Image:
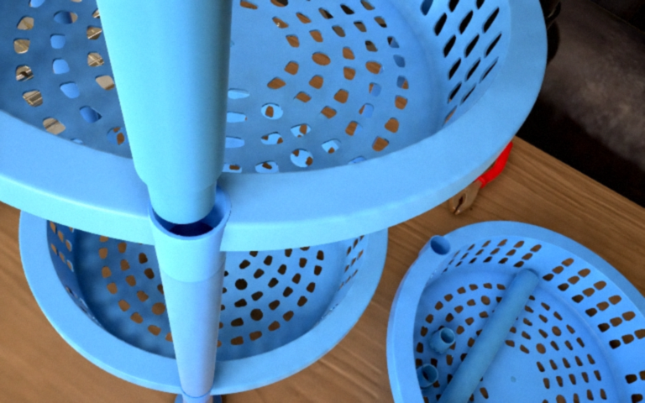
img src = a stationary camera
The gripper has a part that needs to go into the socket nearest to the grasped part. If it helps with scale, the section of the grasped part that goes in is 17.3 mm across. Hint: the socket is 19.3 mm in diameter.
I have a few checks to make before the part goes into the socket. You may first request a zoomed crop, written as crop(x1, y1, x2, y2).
crop(100, 40, 350, 290)
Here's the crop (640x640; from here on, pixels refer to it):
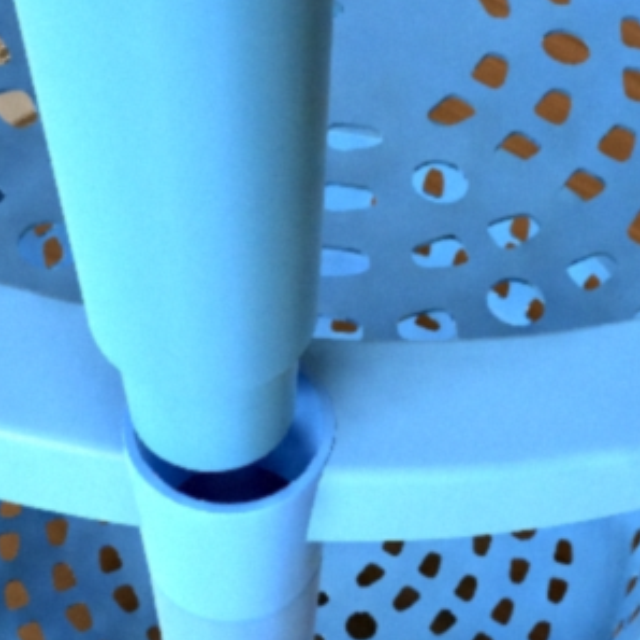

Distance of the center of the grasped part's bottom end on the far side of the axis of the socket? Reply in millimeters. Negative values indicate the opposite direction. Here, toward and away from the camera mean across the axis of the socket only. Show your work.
Lower end at [214, 404], socket at [231, 422]
Gap along the axis ≈ 1.4 mm
Pushed straight in, it lands at [214, 410]
Its miss has a component of 12.0 px away from the camera
Scale that way ≈ 7.88 px/mm
Offset = 12.0 / 7.88 = 1.5 mm
Answer: 1.5

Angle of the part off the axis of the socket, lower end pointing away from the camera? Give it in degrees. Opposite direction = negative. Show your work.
Lower end at [214, 404]
50 mm back along its center line: [183, 51]
If it were straight, that would be at [193, 46]
The difference has a component of 5.8 px toward the camera
At about 9.58 px/mm, that's 5.8 / 9.58 = 0.6 mm
Its rear end leans asin(0.6 / 50) = 1° that way, so its lower end points away from the camera
Answer: 1
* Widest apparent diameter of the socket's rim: 185 px
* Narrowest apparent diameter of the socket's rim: 153 px
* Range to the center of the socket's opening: 13.8 cm
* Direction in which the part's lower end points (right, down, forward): [-0.20, 0.51, 0.84]
